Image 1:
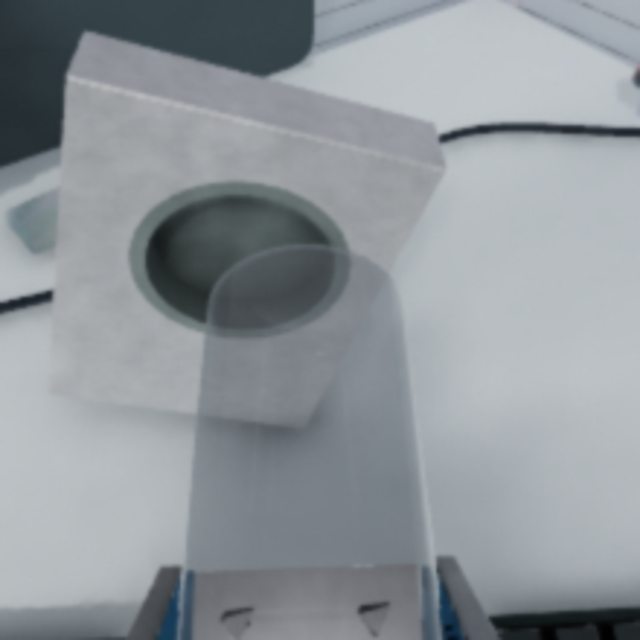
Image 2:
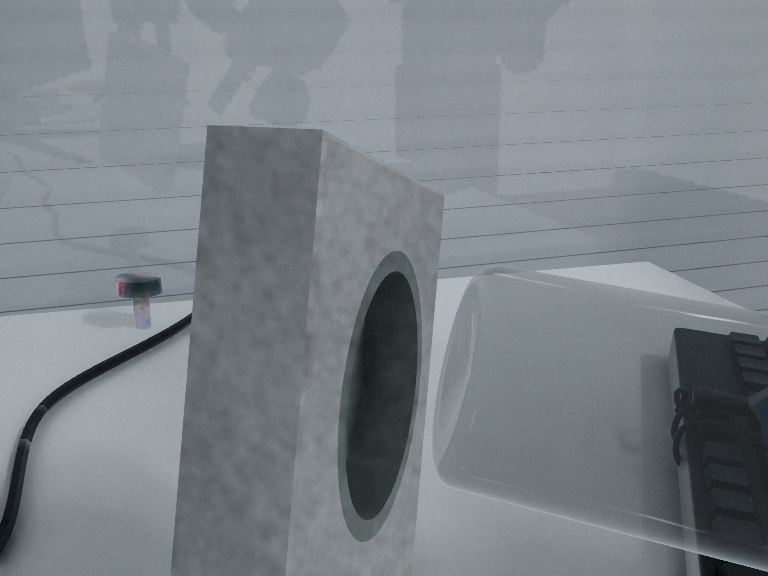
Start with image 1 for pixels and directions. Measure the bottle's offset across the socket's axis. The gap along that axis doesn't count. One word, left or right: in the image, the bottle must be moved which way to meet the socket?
left
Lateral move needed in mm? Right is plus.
-21.3 mm
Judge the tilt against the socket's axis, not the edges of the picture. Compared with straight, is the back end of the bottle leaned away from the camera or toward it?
Away from the camera
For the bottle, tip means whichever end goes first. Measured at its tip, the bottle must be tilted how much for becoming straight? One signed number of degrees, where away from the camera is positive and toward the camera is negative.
+6°
